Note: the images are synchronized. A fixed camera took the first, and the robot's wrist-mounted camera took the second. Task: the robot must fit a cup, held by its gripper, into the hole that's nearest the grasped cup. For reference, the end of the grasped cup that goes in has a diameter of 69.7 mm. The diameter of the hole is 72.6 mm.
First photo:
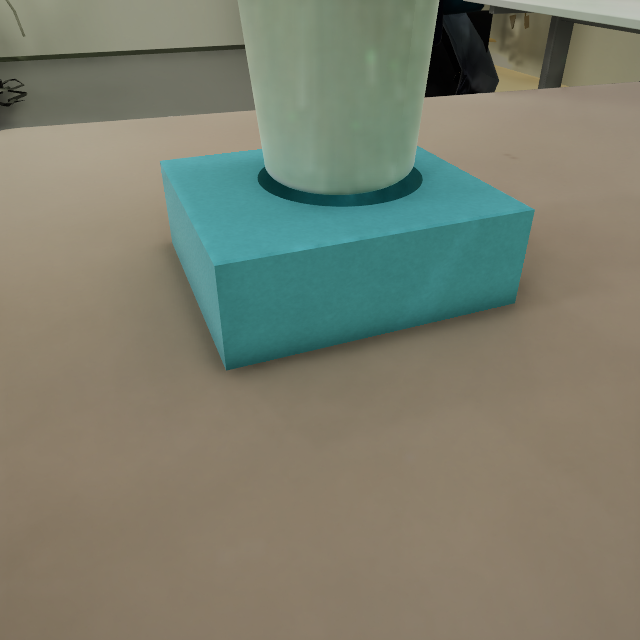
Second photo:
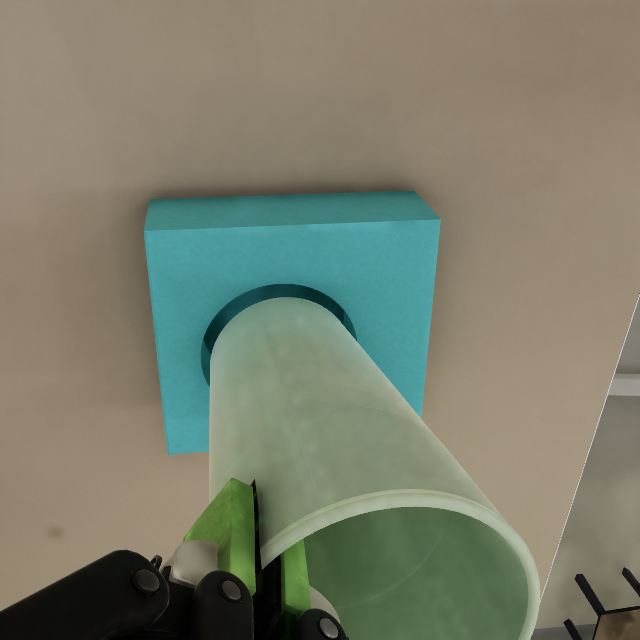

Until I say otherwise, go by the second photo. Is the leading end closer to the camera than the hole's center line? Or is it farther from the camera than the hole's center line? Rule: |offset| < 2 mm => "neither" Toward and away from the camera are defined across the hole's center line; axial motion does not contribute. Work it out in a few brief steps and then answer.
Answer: The second photo: leading end at (281, 361), hole at (280, 355)
The first photo: leading end at (339, 164), hole at (339, 175)
Let g be the gap along the axis, d the offset away from the second photo's camera, and s the offset to the right in the second photo
s ≈ -0.1 mm
In the second photo it looks 2.9 mm out along the axis: 0.51 g + 0.86 d = 2.9
In the first photo it looks 4.5 mm out along the axis: 0.95 g + 0.27 d - 0.18 s = 4.5
Solving: g = 4.5 mm, d = 0.7 mm
So: neither
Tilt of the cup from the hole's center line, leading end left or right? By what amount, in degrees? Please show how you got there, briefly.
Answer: Leading end at (281, 361)
50 mm back along its center line: (302, 418)
If it were straight, that would be at (295, 426)
The difference has a component of 8.2 px right
At about 2.55 px/mm, that's 8.2 / 2.55 = 3.2 mm
Its back end leans asin(3.2 / 50) = 4° that way, so its leading end points left
So: 4° left
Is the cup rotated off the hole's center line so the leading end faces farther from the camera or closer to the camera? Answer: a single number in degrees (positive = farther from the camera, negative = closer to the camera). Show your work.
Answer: Leading end at (281, 361)
50 mm back along its center line: (302, 418)
If it were straight, that would be at (295, 426)
The difference has a component of 5.9 px closer to the camera
At about 2.07 px/mm, that's 5.9 / 2.07 = 2.9 mm
Its back end leans asin(2.9 / 50) = 3° that way, so its leading end points farther from the camera
So: 3
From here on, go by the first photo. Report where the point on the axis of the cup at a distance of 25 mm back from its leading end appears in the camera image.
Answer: (338, 106)
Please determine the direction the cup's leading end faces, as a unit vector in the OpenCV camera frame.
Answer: [0.03, 0.79, 0.61]
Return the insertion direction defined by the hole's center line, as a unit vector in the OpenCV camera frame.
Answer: [0.00, 0.84, 0.55]
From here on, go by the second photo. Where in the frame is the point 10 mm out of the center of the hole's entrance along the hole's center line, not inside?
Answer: (282, 366)
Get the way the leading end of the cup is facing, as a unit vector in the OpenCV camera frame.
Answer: [-0.21, -0.39, 0.90]
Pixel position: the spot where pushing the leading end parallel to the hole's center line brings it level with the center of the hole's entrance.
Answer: (280, 356)
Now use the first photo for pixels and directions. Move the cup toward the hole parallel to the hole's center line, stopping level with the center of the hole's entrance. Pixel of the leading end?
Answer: (339, 174)
